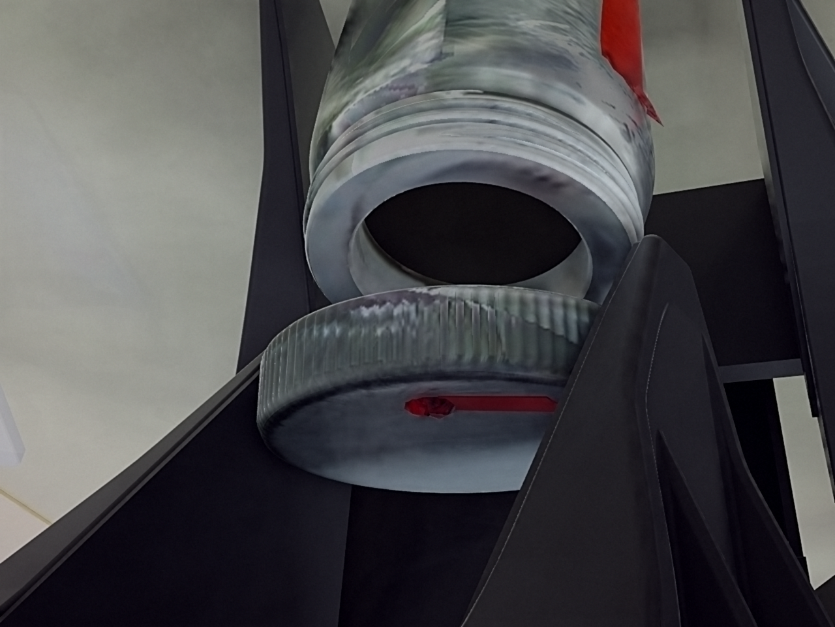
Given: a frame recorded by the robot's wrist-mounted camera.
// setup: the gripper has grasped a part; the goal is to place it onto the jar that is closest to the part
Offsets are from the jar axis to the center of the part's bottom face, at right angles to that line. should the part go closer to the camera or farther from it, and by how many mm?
closer to the camera, 6.9 mm
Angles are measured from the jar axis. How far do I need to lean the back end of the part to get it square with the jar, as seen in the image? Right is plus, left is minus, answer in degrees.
-6°
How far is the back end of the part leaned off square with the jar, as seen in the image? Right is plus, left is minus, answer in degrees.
6°
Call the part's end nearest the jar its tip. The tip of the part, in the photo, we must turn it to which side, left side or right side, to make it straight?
right
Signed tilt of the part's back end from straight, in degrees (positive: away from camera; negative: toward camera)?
+13°
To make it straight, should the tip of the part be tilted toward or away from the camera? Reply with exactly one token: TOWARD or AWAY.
AWAY
